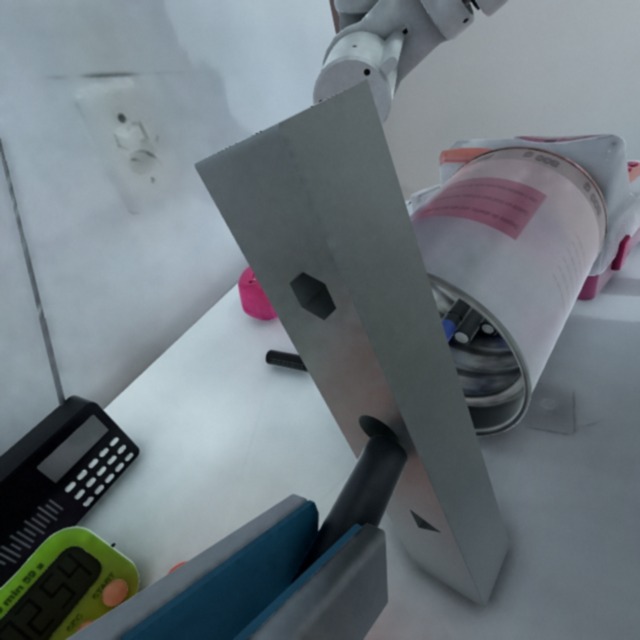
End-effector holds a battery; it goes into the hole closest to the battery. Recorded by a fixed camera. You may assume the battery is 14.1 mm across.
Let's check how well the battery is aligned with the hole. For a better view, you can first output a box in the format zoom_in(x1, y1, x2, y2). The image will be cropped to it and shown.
zoom_in(320, 400, 500, 580)
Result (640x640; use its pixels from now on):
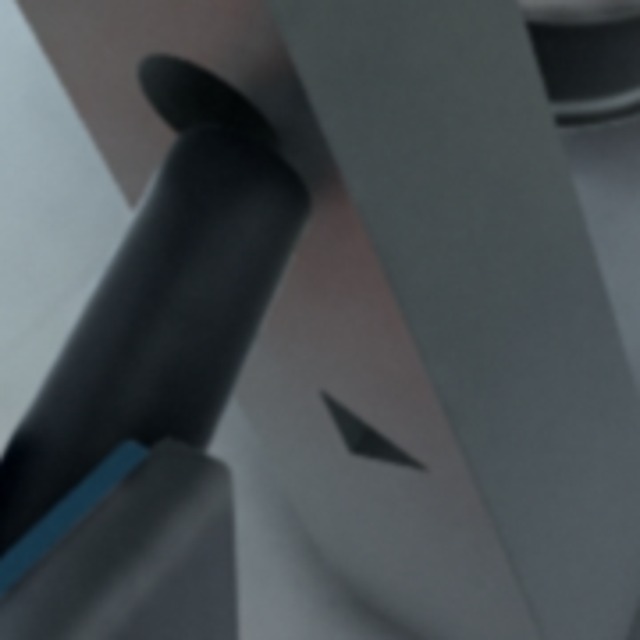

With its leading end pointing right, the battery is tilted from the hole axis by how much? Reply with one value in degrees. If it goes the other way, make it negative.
-5.7

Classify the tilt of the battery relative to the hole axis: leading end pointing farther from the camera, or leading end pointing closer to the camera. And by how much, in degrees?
7.5° farther

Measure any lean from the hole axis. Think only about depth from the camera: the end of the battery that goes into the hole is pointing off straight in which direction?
Away from the camera

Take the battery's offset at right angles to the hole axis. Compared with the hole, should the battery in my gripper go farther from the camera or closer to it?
It should go closer to the camera.

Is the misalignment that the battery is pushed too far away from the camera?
Yes

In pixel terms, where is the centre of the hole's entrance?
(209, 116)

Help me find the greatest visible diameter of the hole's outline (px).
180

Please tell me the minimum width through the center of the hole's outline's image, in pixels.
72

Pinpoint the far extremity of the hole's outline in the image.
(191, 145)

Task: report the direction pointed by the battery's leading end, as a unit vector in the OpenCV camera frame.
[0.51, -0.57, 0.65]

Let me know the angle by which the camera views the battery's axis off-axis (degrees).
59.1

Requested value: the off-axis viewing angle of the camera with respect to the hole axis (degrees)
65.7

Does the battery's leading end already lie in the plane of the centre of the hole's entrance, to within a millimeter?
Yes

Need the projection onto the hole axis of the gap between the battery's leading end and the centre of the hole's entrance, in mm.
0.5

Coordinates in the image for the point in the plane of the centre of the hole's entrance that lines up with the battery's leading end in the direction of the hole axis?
(251, 159)

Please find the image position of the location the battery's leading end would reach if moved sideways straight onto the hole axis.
(206, 120)
